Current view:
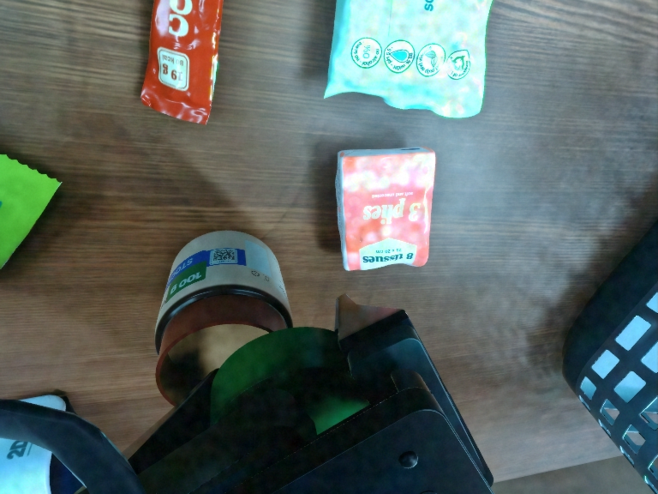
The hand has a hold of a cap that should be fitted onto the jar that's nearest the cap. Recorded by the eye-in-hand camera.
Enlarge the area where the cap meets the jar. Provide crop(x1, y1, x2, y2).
crop(80, 114, 460, 494)
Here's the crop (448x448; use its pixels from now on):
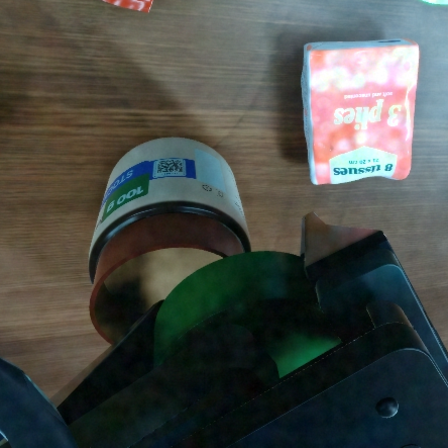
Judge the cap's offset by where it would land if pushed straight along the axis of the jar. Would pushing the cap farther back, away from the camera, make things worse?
Yes
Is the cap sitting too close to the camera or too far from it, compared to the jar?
Too far
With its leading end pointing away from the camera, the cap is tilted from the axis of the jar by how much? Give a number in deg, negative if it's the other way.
0
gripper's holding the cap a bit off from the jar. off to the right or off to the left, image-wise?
to the right
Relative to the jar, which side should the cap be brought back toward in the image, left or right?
Left
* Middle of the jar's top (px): (174, 305)
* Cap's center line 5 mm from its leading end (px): (252, 332)
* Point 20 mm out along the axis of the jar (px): (174, 350)
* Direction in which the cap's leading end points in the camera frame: [-0.24, -0.48, 0.84]
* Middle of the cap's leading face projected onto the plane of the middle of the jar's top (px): (244, 295)
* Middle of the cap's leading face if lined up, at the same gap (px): (174, 333)
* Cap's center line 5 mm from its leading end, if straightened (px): (252, 332)
